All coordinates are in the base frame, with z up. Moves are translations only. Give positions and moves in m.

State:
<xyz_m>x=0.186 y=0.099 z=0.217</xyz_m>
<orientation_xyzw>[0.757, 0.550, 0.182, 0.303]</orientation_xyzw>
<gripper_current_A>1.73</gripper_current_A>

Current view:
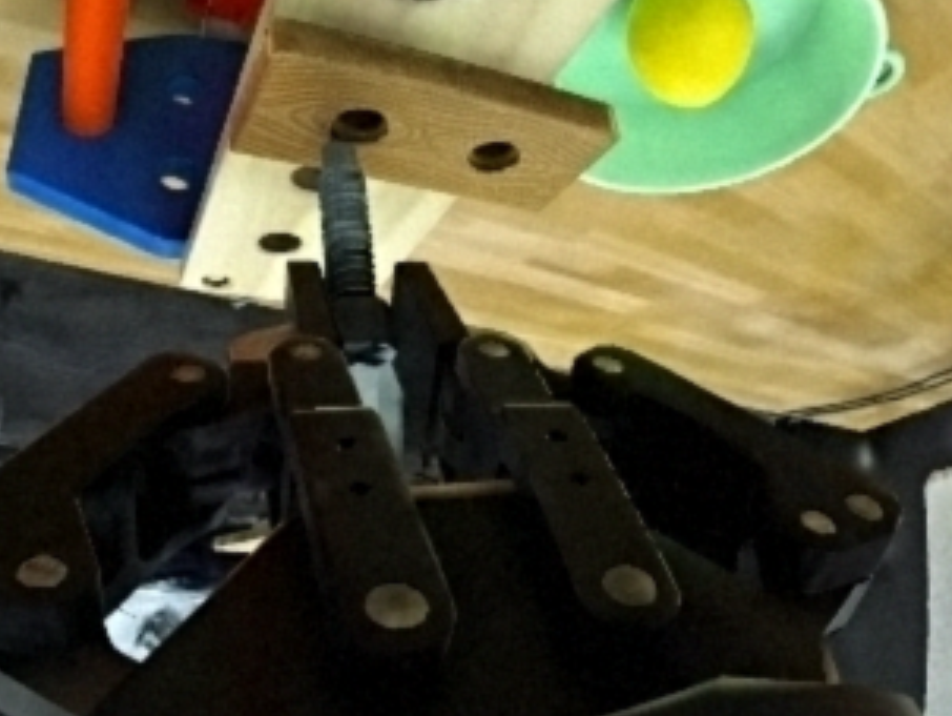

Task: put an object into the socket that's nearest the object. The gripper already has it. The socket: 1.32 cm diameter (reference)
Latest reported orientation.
[0.757, 0.550, 0.182, 0.303]
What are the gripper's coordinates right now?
x=0.186 y=0.099 z=0.217
